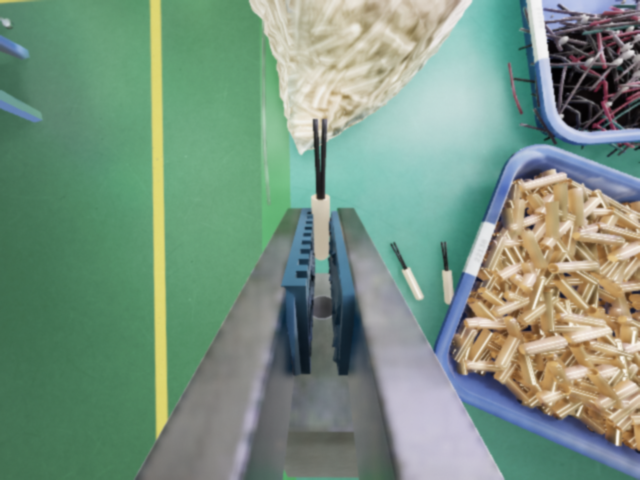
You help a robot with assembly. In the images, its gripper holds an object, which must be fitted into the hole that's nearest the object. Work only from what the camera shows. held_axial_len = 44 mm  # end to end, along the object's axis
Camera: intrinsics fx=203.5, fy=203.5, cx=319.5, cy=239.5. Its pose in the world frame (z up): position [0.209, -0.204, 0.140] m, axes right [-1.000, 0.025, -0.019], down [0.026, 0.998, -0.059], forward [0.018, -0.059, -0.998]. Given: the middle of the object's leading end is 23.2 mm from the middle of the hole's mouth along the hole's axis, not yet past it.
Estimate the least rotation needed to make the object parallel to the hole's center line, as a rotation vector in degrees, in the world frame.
[1, 1, 1]
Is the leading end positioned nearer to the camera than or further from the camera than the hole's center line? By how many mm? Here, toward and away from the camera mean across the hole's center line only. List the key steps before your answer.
Leading end at (321,257), hole at (322,306)
Gap along the axis ≈ 23.2 mm
Pushed straight in, it lands at (322,301)
Its miss has a component of 5.4 px further from the camera
Scale that way ≈ 1.88 px/mm
Offset = 5.4 / 1.88 = 2.9 mm
Answer: 2.9 mm further
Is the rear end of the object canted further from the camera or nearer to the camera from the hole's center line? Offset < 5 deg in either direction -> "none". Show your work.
Leading end at (321,257)
30 mm back along its center line: (320,173)
If it were straight, that would be at (318,173)
The difference has a component of 0.4 px nearer to the camera
At about 0.83 px/mm, that's 0.4 / 0.83 = 0.5 mm
Its rear end leans asin(0.5 / 30) = 1° that way, so its leading end points further from the camera
Answer: none
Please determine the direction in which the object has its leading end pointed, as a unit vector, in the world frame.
[0.02, 0.81, -0.58]
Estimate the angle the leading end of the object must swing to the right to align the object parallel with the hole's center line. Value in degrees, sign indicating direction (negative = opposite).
1
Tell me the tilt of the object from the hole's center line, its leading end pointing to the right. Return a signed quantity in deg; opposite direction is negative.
-1
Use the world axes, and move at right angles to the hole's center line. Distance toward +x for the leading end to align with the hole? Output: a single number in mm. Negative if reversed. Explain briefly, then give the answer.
Move to the right ≈ -0.2 mm, along [-1.00, -0.01, -0.02]
Move further from the camera ≈ -2.9 mm, along [0.02, -0.57, -0.82]
x: -0.2 × -1.0 + -2.9 × 0.02 = 0.1 mm
Answer: 0.1
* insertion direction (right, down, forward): [0.03, 0.85, 0.52]
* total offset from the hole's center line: 2.9 mm
